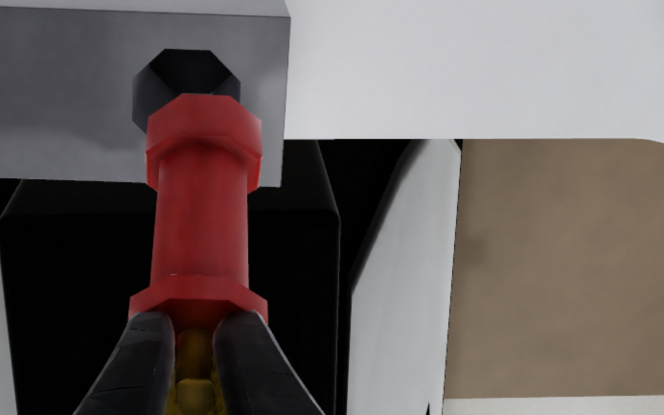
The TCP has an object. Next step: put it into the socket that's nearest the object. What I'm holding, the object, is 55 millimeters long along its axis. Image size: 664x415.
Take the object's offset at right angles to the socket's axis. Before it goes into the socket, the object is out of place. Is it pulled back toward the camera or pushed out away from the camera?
Pulled back
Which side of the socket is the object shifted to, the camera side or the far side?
The camera side, 2.9 mm.
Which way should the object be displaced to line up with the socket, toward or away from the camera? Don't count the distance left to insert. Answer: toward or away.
away
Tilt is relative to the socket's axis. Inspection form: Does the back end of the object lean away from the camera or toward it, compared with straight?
The back end leans 26° away from the camera.
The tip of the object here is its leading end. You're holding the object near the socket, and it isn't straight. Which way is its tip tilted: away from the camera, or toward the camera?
toward
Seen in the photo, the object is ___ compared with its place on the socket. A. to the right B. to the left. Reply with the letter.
A
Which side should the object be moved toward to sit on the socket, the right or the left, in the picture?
left
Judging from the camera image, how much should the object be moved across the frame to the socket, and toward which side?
3.9 mm toward the left
